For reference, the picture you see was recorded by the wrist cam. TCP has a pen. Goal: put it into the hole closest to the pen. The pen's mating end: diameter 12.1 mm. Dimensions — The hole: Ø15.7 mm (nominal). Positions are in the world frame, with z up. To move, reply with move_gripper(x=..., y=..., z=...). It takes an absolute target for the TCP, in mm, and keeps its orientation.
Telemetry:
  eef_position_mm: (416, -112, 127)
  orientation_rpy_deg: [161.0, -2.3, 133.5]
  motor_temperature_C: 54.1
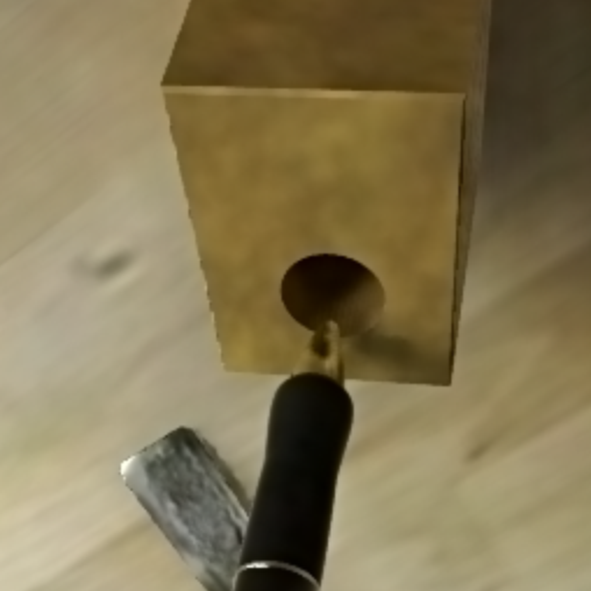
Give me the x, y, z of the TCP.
(416, -112, 127)
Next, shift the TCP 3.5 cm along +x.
move_gripper(x=451, y=-112, z=127)
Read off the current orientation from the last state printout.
[161.0, -2.3, 133.5]
